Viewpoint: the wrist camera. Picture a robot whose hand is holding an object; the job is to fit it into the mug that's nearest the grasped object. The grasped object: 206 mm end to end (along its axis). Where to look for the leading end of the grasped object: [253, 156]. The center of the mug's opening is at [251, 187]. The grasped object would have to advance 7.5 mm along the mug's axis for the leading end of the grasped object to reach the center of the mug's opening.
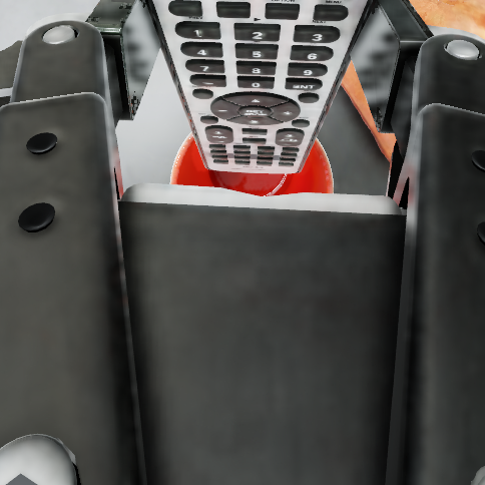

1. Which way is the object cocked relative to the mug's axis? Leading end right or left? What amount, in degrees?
0°
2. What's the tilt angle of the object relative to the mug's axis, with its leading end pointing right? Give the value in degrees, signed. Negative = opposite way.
0
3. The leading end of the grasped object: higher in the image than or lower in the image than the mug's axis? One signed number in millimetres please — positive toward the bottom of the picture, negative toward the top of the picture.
-18
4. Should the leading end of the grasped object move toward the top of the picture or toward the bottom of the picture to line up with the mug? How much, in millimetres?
Down, 18 mm
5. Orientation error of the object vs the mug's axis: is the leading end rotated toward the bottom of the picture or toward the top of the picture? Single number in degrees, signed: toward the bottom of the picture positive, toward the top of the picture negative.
+21
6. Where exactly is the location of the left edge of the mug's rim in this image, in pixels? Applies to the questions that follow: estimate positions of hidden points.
[175, 187]
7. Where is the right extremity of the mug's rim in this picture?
[327, 187]
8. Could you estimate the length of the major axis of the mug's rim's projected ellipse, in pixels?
157 px
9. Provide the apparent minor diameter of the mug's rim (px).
151 px
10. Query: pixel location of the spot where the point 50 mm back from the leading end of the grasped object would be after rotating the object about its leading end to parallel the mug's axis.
[254, 171]
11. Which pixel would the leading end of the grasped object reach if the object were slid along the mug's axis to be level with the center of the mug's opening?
[253, 154]
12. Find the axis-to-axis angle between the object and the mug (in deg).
21°
